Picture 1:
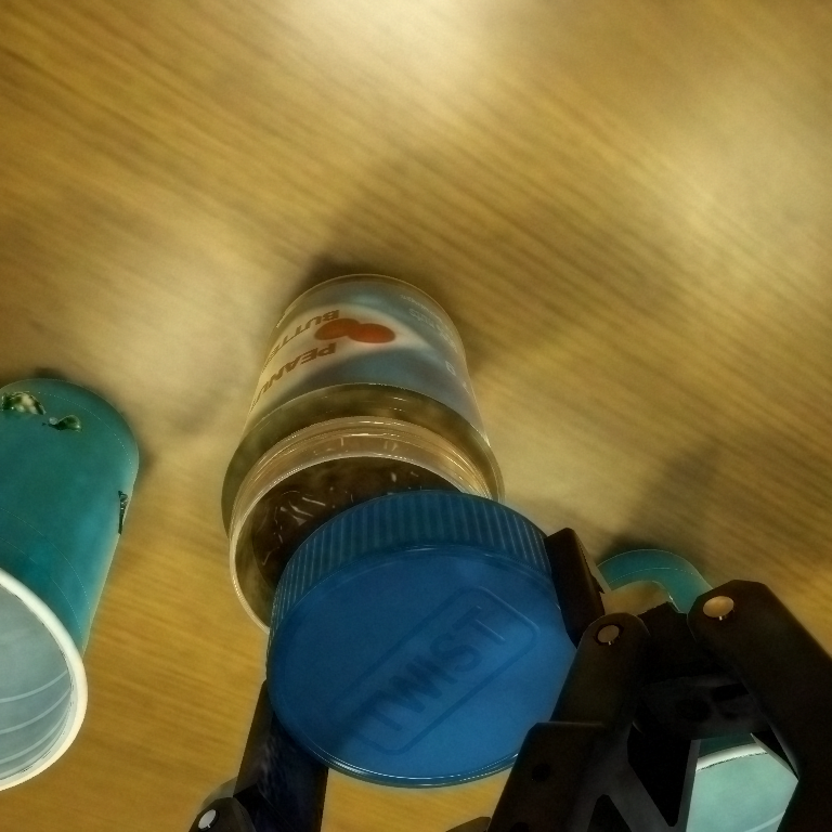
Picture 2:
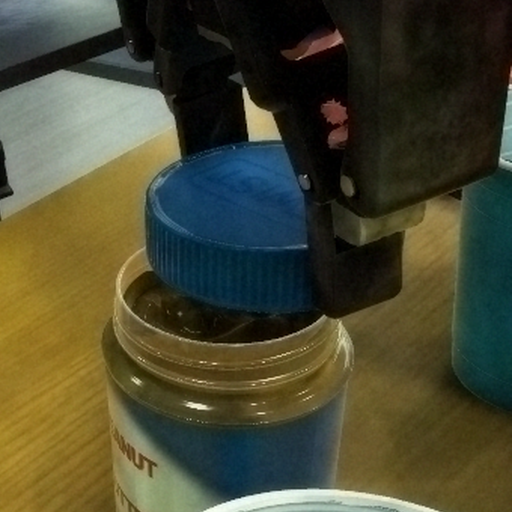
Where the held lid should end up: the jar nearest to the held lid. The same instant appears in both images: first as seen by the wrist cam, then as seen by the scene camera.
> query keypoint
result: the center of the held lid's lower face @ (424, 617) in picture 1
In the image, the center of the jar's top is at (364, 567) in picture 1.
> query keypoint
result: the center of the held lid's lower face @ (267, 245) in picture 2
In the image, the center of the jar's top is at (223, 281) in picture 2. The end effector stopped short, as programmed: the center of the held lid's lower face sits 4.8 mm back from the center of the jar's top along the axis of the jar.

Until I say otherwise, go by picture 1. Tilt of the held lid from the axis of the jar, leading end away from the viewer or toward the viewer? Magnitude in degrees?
1° away
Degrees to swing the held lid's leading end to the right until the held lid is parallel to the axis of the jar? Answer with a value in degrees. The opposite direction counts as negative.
0
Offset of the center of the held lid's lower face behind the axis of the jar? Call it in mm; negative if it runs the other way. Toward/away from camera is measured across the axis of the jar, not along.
12.2
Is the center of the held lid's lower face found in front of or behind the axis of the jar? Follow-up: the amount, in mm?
12.2 mm behind
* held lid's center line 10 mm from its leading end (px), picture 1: (428, 647)
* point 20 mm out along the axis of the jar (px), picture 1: (364, 627)
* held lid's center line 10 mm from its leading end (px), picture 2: (268, 216)
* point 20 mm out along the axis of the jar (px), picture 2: (224, 223)
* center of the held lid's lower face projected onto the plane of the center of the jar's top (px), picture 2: (266, 258)
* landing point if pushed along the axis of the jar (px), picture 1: (423, 604)
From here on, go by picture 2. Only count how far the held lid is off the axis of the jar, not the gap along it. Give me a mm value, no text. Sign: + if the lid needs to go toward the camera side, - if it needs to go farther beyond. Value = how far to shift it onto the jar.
13.8
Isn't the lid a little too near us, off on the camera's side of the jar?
No
